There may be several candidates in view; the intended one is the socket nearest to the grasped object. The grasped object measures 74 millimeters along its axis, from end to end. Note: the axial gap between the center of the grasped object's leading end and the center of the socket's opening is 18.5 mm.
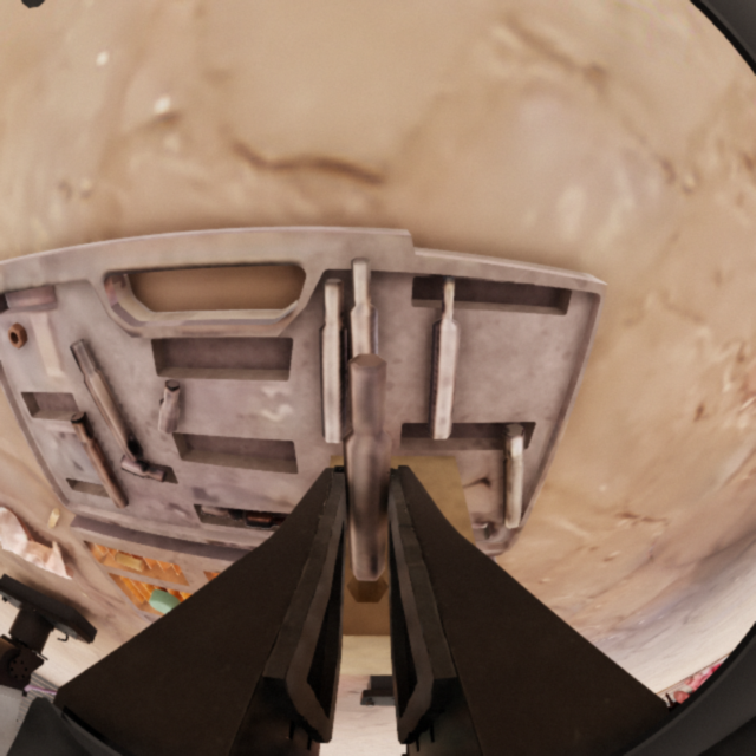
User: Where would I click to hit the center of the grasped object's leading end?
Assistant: (367, 569)
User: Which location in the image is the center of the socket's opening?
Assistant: (367, 586)
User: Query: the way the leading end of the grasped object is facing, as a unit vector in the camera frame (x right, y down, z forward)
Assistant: [-0.02, 0.88, 0.48]
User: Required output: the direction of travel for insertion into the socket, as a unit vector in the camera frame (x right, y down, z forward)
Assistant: [-0.02, 0.86, 0.51]
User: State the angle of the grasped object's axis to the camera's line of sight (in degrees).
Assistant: 33°
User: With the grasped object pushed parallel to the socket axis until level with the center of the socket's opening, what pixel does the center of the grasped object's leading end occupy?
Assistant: (367, 594)
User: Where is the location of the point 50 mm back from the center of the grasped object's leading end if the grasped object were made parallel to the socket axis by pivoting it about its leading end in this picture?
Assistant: (367, 456)
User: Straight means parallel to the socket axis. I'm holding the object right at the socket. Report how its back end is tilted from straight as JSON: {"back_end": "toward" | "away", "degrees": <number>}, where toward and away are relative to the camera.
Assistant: {"back_end": "away", "degrees": 2}
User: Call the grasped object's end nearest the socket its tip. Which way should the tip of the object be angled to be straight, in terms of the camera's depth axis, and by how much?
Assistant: Away from the camera, 2°
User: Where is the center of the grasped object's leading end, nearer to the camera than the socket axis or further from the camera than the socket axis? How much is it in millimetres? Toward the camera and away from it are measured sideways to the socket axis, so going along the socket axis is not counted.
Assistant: Nearer, 3.4 mm
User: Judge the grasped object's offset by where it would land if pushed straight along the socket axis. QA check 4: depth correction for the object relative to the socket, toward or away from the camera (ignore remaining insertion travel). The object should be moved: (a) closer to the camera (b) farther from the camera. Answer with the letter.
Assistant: b
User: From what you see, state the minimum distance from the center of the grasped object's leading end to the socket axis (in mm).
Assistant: 3.4 mm
